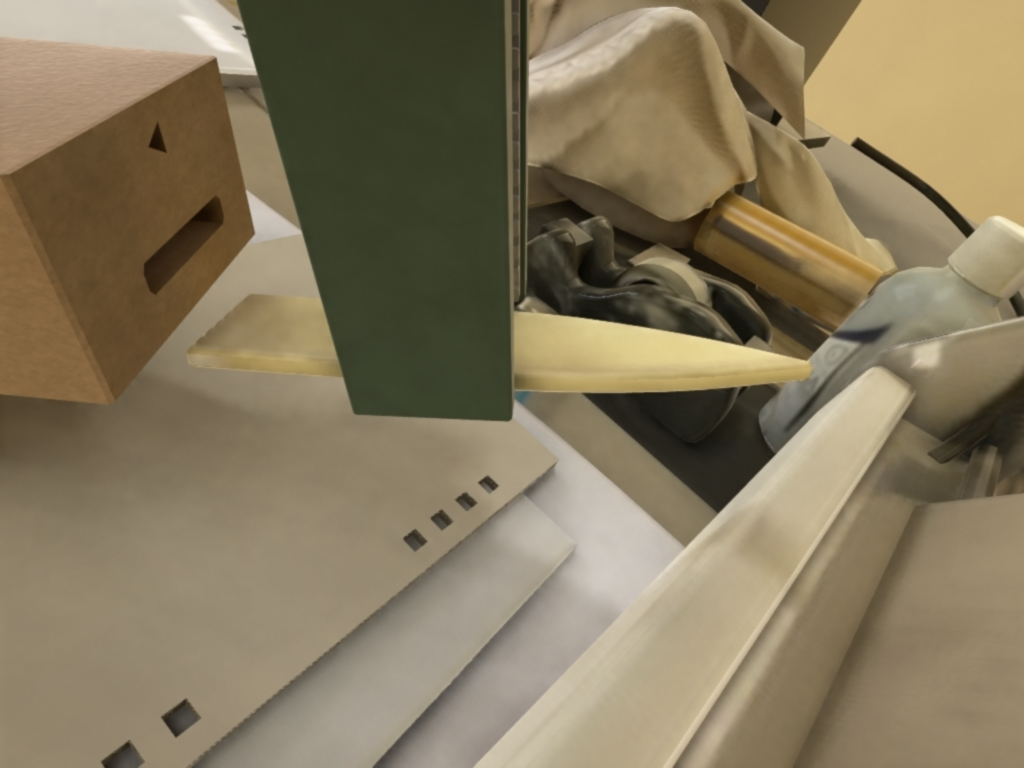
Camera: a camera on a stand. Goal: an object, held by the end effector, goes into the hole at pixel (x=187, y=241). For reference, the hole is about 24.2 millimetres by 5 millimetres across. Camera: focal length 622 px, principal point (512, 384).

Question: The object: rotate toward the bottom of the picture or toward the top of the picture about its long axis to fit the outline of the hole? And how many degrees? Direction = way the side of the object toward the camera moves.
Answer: Down, 9 degrees

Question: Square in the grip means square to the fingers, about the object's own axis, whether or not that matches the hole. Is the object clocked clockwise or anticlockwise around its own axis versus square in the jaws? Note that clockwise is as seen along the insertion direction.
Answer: Clockwise

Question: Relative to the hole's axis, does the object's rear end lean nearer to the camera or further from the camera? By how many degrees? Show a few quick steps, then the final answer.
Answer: If it were straight, the object would be seen about 64° from end-on
It's seen about 63° from end-on
Its rear end leans 64 - 63 = 1° nearer to the camera, so its leading end points further from the camera
Answer: Nearer, 1 degree

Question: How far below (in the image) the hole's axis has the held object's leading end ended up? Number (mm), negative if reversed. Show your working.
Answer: Leading end at (219, 327), hole at (187, 241)
Gap along the axis ≈ 0.5 mm
Pushed straight in, it lands at (216, 326)
Its miss has a component of 82.4 px toward the bottom of the picture
Scale that way ≈ 6.28 px/mm
Offset = 82.4 / 6.28 = 13.1 mm
Answer: 13.1

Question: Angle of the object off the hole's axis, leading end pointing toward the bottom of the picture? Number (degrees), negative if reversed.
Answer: 1

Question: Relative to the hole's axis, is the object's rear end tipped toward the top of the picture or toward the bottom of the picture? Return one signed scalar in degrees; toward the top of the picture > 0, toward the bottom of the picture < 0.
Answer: 1

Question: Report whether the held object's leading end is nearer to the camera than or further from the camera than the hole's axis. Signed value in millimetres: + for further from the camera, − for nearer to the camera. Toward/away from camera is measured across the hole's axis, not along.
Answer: 9.8
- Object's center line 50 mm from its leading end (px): (513, 348)
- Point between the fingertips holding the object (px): (448, 325)
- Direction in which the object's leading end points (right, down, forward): [-1.00, -0.07, 0.03]
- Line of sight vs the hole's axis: 61 degrees
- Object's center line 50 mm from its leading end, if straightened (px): (512, 354)
